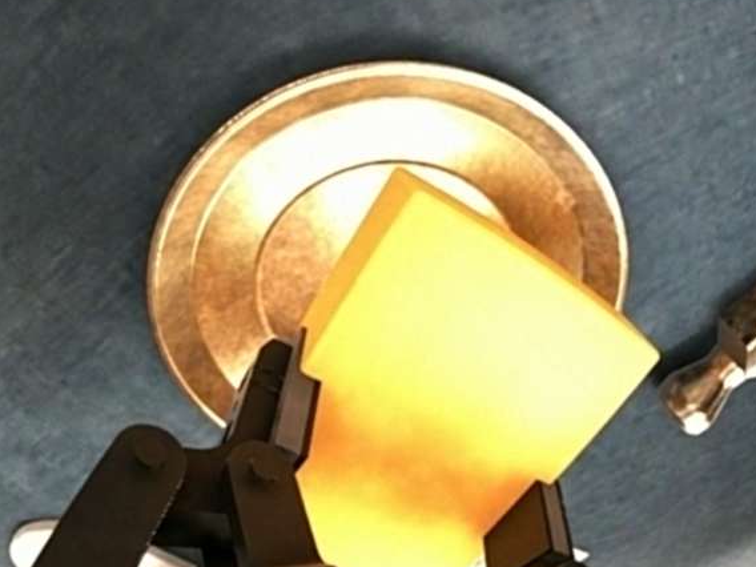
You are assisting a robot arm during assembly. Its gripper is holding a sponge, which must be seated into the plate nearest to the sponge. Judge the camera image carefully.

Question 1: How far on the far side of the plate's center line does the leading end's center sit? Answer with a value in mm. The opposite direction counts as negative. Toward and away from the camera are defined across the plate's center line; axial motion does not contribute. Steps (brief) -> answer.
Leading end at (408, 404), plate at (397, 318)
Gap along the axis ≈ 21.9 mm
Pushed straight in, it lands at (399, 352)
Its miss has a component of 34.4 px away from the camera
Scale that way ≈ 2.83 px/mm
Offset = 34.4 / 2.83 = 12.2 mm
Answer: 12.2
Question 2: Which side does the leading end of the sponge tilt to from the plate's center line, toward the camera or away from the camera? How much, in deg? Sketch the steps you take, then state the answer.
If it were straight, the sponge would be seen about 44° from end-on
It's seen about 34° from end-on
Its rear end leans 44 - 34 = 10° toward the camera, so its leading end points away from the camera
Answer: away, 10°
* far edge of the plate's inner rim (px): (424, 470)
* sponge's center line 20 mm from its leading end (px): (418, 452)
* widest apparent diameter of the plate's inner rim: 462 px
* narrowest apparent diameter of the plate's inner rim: 393 px
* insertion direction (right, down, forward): [-0.14, -0.63, 0.76]
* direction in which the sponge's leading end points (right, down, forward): [-0.13, -0.49, 0.86]
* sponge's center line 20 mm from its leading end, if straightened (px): (419, 462)
